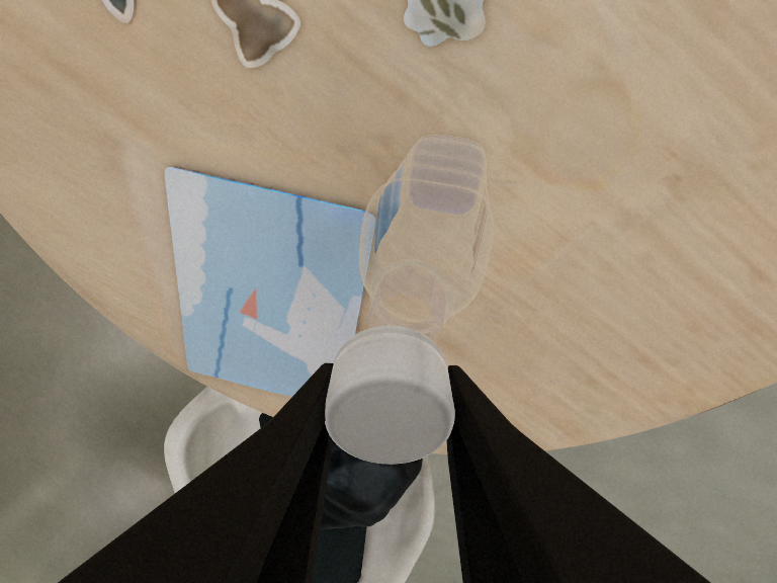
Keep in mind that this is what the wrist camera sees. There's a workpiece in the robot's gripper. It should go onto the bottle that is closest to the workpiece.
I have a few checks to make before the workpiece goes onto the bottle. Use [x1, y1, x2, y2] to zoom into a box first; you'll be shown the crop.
[250, 230, 490, 470]
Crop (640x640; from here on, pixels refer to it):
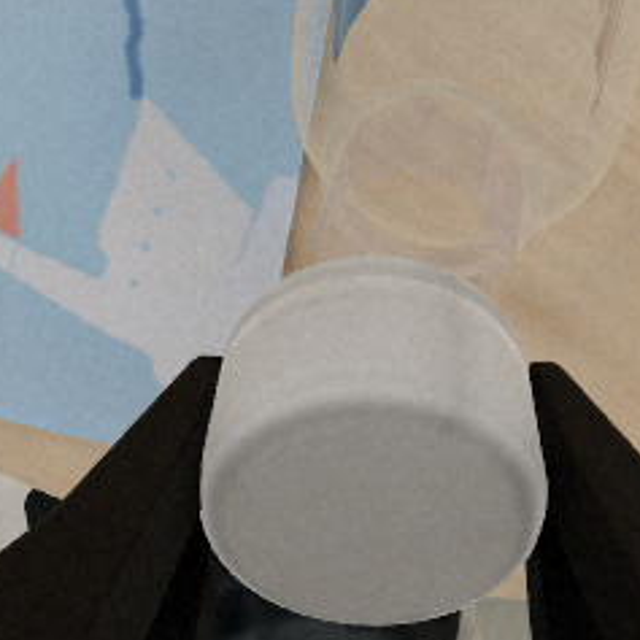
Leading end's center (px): [374, 364]
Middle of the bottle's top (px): [409, 249]
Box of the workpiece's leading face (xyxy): [231, 246, 519, 466]
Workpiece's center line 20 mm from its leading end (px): [371, 511]
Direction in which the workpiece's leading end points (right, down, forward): [0.02, -0.51, 0.86]
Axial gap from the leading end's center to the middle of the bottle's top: 24.9 mm
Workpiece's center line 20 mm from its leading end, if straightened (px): [334, 507]
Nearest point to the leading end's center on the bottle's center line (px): [373, 378]
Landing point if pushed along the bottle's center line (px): [410, 236]
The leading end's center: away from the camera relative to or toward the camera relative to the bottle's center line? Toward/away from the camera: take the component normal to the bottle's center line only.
Toward
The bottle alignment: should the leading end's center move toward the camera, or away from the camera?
Away
